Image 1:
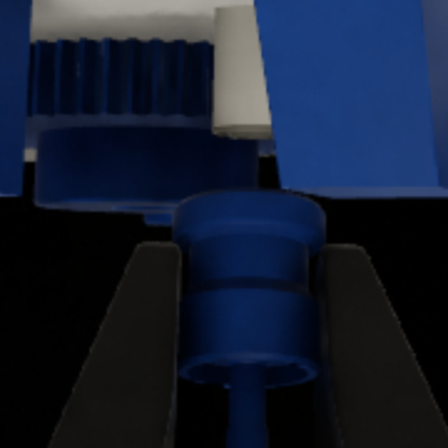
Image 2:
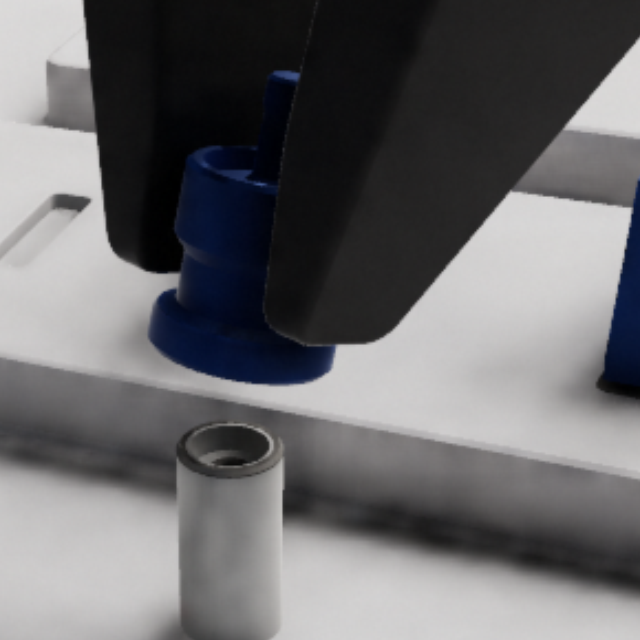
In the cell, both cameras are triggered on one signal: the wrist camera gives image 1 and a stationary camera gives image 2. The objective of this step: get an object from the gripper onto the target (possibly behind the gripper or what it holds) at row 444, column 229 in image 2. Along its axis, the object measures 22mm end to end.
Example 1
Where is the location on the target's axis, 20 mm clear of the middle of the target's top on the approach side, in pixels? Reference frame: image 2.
(227, 217)

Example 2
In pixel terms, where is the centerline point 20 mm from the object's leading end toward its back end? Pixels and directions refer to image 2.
(286, 105)

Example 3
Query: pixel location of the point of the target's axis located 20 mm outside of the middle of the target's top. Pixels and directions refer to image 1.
(252, 348)

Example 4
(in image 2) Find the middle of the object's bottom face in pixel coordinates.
(238, 354)

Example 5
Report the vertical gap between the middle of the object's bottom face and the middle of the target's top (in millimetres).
7.4 mm

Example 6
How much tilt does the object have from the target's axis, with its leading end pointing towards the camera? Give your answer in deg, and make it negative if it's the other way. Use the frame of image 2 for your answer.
11

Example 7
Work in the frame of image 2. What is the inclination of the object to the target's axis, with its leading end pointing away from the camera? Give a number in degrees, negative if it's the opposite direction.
-11

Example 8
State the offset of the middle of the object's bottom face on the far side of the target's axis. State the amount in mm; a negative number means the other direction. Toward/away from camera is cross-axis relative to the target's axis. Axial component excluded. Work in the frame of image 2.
1.5

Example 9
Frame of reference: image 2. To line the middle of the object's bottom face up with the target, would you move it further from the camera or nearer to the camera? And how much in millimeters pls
Nearer, 1.5 mm

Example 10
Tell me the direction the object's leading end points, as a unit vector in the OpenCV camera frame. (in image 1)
[0.01, -0.87, 0.48]

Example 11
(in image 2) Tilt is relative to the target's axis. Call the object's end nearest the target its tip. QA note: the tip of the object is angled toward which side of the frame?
Left

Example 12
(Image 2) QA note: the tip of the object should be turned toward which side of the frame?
Right

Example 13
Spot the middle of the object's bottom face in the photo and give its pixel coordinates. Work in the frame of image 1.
(249, 211)

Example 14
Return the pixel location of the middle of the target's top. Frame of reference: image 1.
(255, 135)

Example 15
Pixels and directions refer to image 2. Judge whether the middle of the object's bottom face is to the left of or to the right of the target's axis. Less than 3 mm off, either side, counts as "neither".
neither

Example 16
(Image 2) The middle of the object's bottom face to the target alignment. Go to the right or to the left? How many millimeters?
Left, 0.7 mm

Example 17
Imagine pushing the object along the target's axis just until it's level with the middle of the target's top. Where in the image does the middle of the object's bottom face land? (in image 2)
(238, 435)

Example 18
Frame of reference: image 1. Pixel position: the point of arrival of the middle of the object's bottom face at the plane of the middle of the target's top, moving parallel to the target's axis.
(250, 133)
